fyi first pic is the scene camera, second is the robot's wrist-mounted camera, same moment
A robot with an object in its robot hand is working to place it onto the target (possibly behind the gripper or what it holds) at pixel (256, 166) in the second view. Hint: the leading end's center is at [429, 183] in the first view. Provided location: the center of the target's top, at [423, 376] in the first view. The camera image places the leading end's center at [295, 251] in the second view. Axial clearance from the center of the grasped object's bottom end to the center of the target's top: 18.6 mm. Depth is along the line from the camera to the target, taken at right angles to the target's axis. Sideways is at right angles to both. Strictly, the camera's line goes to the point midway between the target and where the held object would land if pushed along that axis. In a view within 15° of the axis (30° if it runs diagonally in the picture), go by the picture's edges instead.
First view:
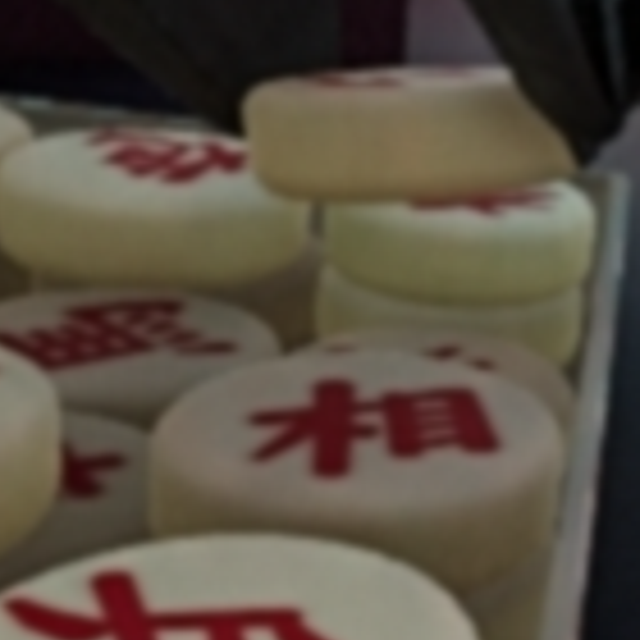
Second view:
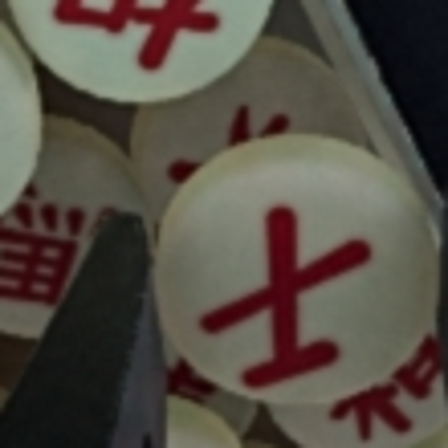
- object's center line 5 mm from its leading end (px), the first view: [422, 126]
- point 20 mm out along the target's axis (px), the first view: [437, 167]
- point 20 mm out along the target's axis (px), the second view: [302, 252]
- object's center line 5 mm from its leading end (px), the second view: [296, 275]
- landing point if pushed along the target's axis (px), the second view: [254, 172]
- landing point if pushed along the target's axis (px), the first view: [416, 378]
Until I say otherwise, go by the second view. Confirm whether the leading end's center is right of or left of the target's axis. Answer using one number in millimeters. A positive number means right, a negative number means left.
-1
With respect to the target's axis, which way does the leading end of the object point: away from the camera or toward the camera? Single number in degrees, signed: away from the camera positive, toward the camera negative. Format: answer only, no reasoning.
8
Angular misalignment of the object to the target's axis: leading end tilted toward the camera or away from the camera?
away
